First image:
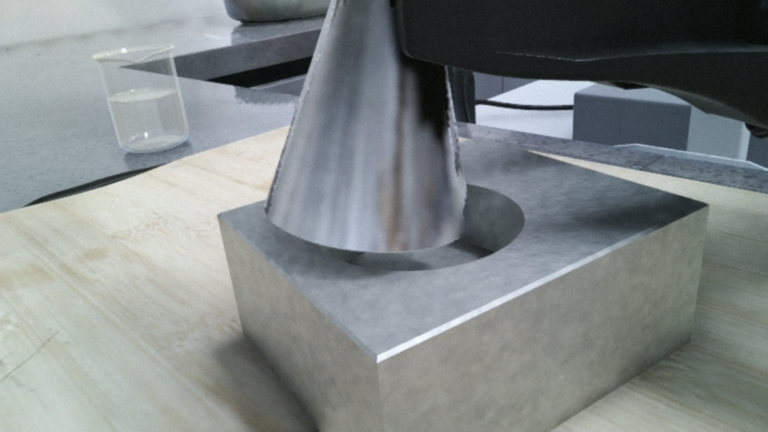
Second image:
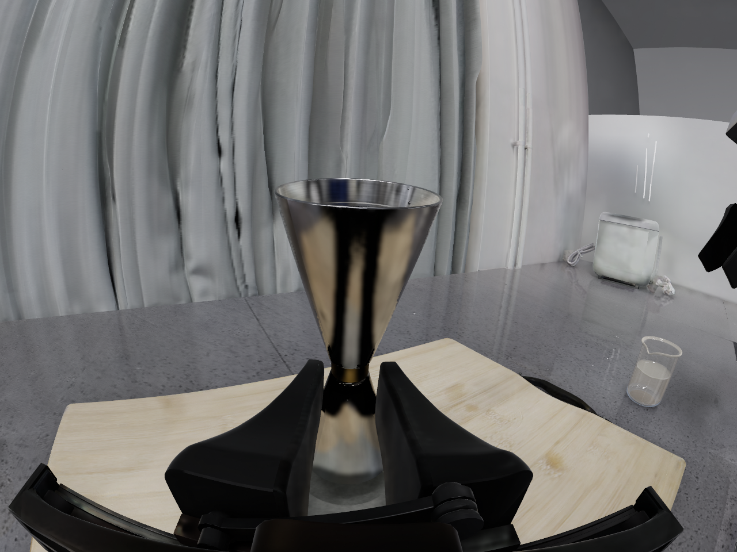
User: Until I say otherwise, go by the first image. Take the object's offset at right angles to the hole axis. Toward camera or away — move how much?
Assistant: 2.0 mm away from the camera.
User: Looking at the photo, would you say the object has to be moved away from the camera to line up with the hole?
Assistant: Yes
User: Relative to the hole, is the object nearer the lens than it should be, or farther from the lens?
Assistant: Nearer
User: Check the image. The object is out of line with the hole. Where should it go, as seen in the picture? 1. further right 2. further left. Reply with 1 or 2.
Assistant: 1
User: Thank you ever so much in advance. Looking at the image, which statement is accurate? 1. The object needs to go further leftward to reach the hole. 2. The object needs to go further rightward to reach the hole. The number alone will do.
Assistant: 2
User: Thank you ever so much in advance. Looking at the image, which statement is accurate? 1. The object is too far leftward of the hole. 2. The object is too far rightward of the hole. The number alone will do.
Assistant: 1
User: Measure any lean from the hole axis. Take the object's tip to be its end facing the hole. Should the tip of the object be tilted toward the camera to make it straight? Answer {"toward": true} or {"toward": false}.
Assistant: {"toward": false}
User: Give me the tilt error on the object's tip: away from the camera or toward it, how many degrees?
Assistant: Toward the camera, 3°
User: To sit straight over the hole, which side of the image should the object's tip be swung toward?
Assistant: Right
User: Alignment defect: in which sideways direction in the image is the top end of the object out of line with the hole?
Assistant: Right
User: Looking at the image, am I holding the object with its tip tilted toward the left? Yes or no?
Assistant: Yes
